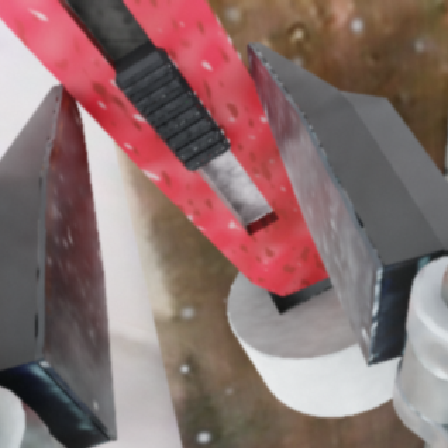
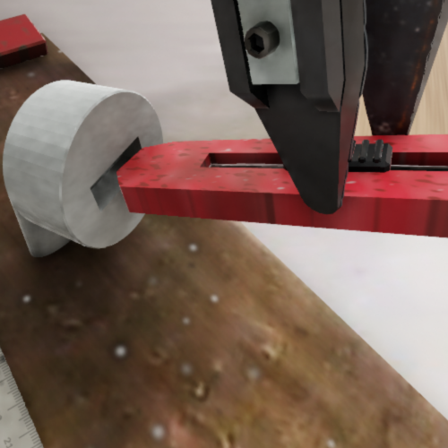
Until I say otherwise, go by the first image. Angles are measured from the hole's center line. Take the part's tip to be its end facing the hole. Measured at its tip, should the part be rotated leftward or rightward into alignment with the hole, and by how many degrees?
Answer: Leftward, 8.2°
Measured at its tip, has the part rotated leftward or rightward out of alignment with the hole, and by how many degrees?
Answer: Rightward, 8.2°
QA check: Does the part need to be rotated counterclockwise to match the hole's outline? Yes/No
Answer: Yes
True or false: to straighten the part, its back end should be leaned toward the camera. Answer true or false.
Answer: false
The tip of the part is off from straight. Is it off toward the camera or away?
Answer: away
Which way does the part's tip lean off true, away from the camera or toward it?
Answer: Away
